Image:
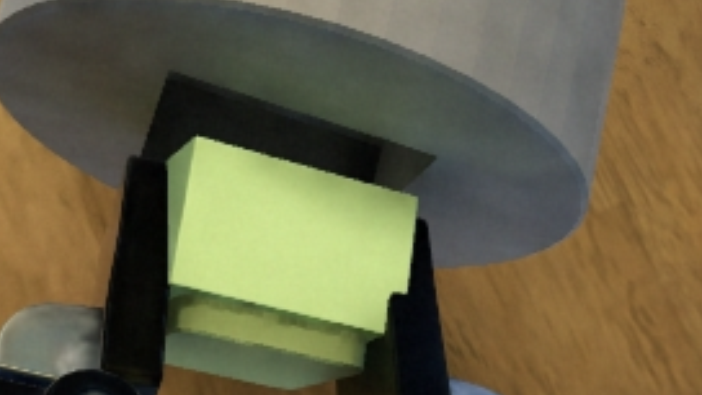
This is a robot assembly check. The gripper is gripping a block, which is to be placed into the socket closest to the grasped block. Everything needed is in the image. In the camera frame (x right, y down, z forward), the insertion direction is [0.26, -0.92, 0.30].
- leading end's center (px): [264, 195]
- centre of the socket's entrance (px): [275, 157]
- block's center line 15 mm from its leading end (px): [249, 299]
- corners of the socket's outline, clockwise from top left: [168, 69], [439, 156], [362, 228], [138, 158]
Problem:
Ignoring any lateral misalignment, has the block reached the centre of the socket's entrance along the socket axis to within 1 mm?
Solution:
no
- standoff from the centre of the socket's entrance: 6.8 mm
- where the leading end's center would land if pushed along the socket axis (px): [276, 151]
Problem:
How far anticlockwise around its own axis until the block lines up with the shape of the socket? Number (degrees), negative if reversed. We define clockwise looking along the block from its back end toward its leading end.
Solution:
11
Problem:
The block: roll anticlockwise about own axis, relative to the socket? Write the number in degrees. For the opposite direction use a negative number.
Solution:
-11
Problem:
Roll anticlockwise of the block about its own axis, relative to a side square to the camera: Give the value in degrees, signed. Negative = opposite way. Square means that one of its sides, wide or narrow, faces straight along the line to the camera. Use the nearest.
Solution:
-20
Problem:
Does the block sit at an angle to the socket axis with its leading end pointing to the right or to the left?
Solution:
left
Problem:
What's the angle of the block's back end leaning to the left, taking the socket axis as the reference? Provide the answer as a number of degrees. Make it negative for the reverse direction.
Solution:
-6
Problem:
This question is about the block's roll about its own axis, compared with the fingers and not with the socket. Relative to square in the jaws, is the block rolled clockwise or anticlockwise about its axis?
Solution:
clockwise
